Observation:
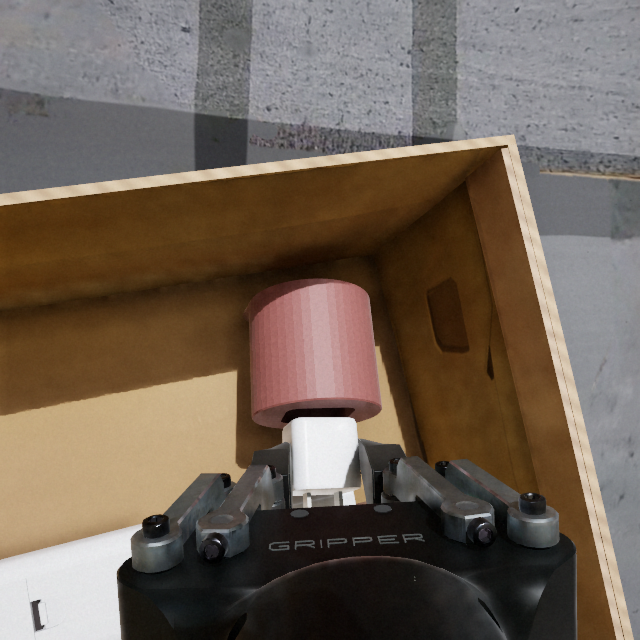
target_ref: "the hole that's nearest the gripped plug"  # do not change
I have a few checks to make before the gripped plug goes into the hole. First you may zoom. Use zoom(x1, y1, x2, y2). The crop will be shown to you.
zoom(270, 360, 420, 510)
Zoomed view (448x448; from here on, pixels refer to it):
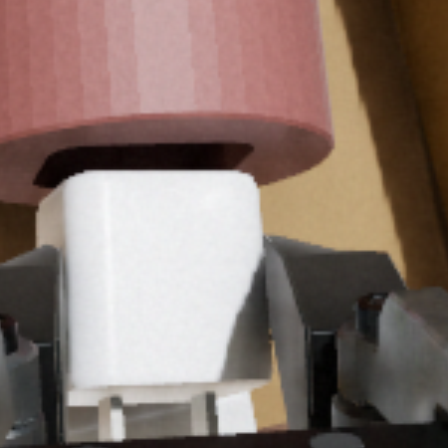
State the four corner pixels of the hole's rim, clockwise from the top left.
(54, 146), (263, 140), (217, 184), (27, 190)
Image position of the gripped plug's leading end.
(144, 185)
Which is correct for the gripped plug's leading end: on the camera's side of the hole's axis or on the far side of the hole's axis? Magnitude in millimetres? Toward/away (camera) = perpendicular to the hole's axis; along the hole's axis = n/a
camera's side, 5 mm
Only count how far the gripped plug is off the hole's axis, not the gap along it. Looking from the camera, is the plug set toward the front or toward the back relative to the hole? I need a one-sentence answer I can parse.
It is set toward the front.
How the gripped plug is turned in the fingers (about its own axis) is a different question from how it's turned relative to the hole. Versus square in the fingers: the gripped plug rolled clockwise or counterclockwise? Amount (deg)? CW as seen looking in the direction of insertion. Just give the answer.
clockwise, 15 degrees
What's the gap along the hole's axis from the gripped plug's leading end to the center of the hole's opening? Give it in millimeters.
4 mm
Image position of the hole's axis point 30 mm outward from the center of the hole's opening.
(157, 389)
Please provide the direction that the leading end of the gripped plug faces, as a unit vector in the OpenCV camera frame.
[-0.06, -0.93, 0.37]
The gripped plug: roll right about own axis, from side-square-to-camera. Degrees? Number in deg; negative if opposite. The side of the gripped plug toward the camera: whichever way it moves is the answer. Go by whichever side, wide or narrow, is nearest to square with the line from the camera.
17
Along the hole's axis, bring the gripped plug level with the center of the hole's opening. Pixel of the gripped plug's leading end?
(142, 158)
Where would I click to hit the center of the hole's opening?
(141, 166)
